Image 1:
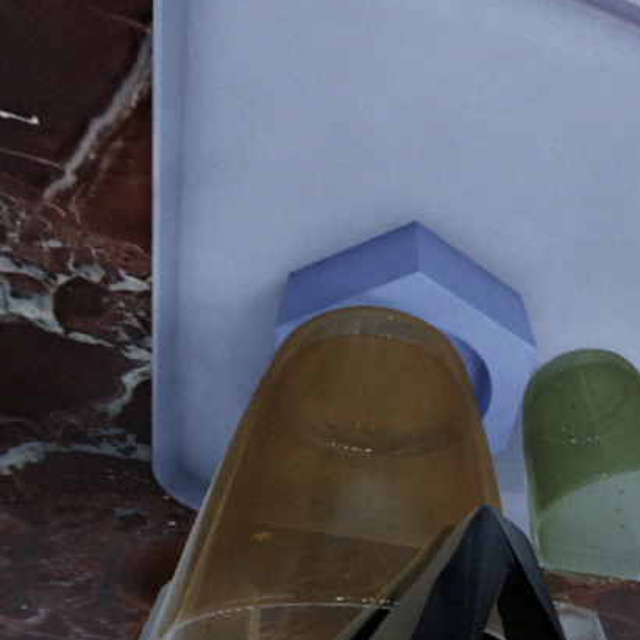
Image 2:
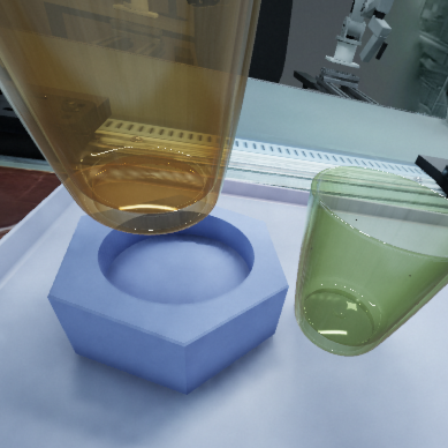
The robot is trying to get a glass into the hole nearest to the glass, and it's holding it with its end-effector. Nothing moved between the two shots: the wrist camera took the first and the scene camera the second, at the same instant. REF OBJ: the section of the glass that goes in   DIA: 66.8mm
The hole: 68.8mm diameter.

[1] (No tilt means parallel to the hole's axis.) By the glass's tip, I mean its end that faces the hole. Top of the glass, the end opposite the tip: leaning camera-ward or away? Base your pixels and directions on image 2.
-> Camera-ward
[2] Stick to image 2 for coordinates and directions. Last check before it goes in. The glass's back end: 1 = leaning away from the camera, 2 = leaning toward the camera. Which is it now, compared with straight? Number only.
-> 2
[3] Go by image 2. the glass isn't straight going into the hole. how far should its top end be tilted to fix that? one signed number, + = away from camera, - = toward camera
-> +7°
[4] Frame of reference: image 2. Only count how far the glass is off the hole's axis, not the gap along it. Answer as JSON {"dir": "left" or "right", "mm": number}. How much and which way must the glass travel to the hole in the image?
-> {"dir": "right", "mm": 11.0}
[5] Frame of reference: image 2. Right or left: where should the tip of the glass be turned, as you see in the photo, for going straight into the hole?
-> left
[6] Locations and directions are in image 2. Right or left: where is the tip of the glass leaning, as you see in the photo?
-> right
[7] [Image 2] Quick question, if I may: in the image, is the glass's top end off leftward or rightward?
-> It is off 2° leftward.
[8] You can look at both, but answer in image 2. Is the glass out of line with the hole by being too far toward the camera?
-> No
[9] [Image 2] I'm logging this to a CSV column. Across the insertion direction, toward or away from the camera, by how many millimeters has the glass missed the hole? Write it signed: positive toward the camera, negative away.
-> -24.1
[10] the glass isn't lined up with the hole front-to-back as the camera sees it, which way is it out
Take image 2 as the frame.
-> back, away from the camera
